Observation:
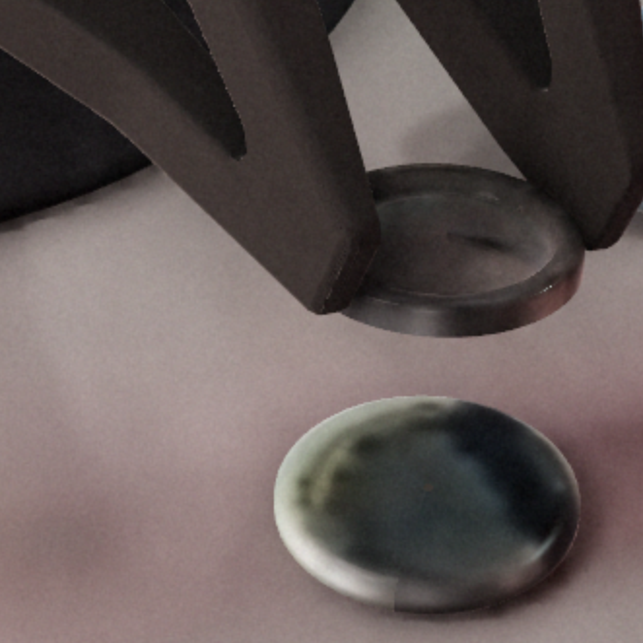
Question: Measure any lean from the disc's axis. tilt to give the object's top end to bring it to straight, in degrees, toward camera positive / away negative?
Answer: +8°
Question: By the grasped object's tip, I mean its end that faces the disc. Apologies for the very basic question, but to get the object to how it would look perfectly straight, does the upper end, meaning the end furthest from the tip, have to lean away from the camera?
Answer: No
